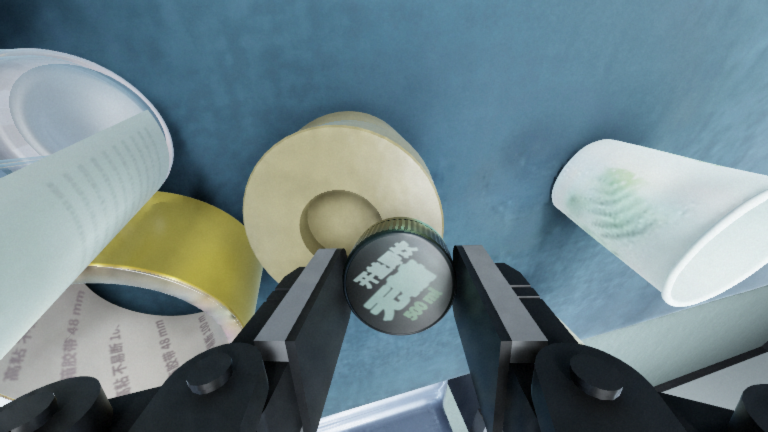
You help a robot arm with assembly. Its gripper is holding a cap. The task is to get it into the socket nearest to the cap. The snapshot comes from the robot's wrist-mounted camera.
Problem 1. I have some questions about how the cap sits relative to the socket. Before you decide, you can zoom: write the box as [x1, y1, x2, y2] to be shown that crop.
[260, 100, 560, 400]
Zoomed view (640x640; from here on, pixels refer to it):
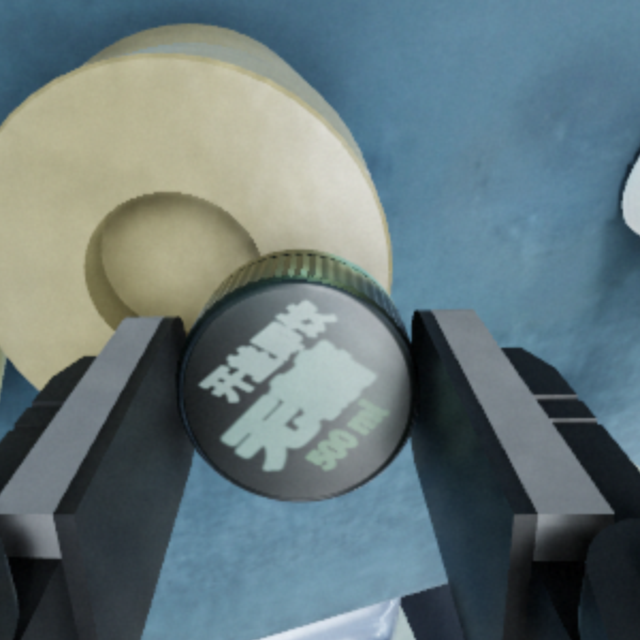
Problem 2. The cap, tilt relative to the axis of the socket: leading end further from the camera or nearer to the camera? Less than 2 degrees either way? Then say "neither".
Further
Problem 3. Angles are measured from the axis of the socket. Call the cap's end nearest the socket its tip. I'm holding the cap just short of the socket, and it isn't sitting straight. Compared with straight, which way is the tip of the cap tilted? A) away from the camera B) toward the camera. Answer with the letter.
A
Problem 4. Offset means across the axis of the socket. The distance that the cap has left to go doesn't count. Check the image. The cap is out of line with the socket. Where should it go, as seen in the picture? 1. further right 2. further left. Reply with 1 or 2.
2
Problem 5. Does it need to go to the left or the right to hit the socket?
left
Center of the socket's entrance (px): [174, 279]
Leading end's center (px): [299, 349]
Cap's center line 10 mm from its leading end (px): [299, 378]
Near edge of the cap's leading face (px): [327, 251]
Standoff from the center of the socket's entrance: 18.6 mm
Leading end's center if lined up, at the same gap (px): [148, 333]
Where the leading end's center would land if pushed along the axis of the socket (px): [300, 293]
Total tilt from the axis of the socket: 10.1 degrees
